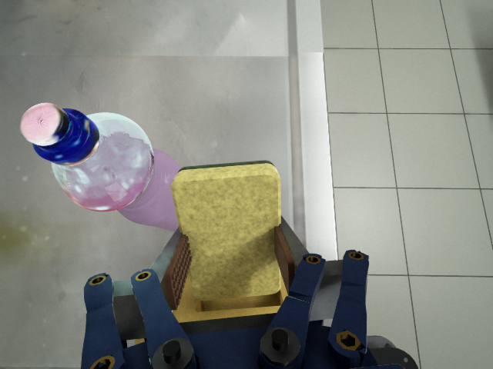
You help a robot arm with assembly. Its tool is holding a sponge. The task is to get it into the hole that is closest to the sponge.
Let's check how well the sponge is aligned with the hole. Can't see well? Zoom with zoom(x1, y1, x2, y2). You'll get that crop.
zoom(90, 120, 300, 330)
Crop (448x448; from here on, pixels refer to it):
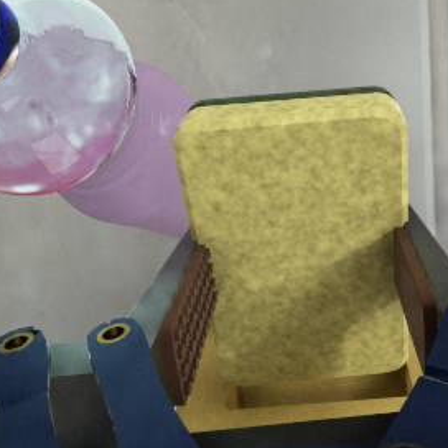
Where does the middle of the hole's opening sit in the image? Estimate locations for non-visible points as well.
[319, 380]
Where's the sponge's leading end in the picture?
[316, 358]
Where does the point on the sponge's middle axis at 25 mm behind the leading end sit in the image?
[310, 303]
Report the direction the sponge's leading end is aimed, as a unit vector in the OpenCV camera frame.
[0.06, 0.91, 0.41]
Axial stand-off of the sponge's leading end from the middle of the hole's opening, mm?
7.3 mm
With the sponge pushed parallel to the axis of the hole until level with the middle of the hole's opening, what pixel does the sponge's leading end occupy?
[317, 376]
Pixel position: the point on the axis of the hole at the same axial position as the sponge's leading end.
[318, 362]
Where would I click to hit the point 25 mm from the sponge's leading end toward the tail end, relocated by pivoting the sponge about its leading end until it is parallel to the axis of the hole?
[310, 293]
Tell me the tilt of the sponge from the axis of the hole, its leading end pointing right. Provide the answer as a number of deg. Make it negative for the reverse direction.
0.8
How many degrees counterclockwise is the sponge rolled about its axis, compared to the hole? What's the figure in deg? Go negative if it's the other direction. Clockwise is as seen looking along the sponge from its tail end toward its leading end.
1.4
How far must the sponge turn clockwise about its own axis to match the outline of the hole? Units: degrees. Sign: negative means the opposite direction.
1.4
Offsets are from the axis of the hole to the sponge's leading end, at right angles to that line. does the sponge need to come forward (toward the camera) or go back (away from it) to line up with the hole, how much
forward, 2.2 mm
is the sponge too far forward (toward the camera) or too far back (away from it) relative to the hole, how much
too far back, 2.2 mm
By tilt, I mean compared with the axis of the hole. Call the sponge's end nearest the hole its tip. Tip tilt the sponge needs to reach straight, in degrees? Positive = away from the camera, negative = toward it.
-12.1°
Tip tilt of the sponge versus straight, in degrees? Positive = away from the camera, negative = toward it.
+12.1°
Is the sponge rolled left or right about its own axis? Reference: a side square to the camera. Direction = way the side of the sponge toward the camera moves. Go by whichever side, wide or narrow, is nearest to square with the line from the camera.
left
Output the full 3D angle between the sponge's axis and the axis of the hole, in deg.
12.1
